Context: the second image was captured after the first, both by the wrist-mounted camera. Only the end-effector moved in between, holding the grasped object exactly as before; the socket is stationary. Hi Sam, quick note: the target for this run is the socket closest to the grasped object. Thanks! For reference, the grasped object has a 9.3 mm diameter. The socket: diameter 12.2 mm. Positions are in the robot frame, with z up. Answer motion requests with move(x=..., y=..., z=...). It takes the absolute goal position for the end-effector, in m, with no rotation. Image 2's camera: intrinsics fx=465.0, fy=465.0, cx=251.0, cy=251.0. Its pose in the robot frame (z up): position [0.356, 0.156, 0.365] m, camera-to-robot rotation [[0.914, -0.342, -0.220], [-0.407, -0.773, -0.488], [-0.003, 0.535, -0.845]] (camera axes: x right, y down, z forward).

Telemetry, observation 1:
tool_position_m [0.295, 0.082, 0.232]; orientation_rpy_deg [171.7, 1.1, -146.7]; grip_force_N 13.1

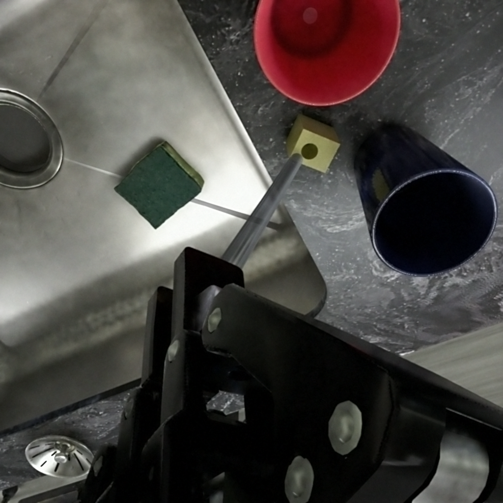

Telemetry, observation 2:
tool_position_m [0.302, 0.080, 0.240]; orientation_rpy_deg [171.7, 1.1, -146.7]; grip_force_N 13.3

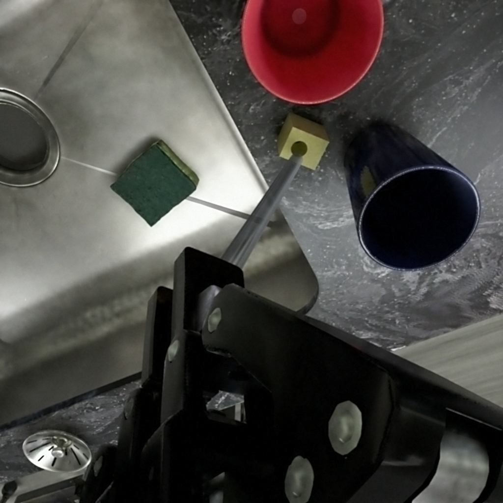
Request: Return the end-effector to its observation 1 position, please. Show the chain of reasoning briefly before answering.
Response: Now at [0.302, 0.080, 0.240]
Move by [-0.007, 0.002, -0.008]
x: 0.302 - 0.007 = 0.295
y: 0.080 + 0.002 = 0.082
z: 0.240 - 0.008 = 0.232
Answer: move(x=0.295, y=0.082, z=0.232)
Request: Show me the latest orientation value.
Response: [171.7, 1.1, -146.7]
